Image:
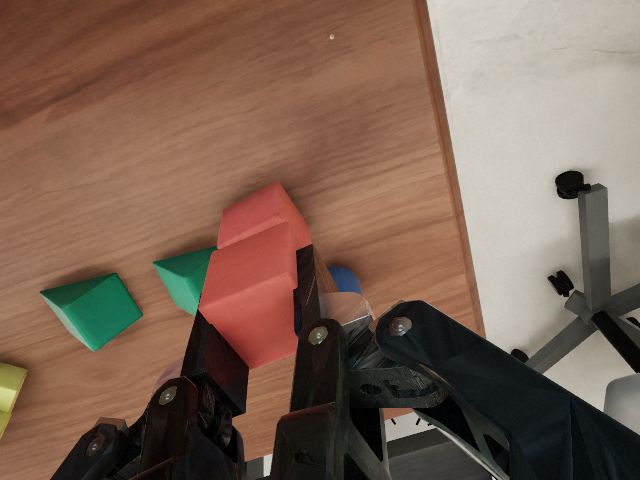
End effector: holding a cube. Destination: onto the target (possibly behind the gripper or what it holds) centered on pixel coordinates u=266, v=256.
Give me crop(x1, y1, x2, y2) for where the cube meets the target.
crop(110, 80, 380, 350)
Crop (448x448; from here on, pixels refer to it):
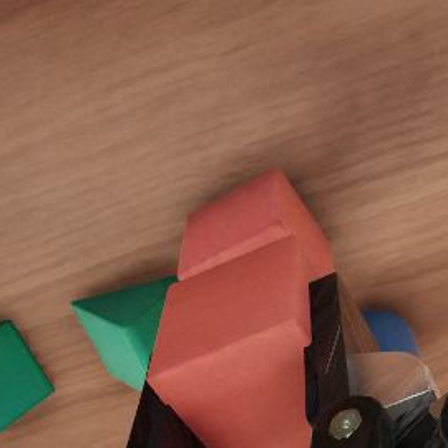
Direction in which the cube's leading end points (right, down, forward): [-0.09, -0.54, 0.84]
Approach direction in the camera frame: [-0.10, -0.55, 0.83]
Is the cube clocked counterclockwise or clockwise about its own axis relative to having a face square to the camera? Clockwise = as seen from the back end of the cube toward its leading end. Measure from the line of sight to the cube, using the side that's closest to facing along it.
Counterclockwise
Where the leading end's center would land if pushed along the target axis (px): (263, 251)
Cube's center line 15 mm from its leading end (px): (262, 357)
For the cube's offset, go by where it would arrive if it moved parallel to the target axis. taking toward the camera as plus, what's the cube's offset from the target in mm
+11.9 mm
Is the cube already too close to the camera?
Yes
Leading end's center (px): (263, 311)
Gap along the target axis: 23.6 mm
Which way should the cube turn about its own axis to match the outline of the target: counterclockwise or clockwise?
Counterclockwise
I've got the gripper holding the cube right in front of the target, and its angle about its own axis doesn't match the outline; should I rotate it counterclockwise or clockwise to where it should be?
Rotate it 5° counterclockwise.
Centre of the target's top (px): (260, 293)
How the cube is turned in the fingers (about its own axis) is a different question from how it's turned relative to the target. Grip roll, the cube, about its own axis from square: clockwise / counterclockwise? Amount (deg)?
2 deg clockwise
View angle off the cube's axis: 36 deg
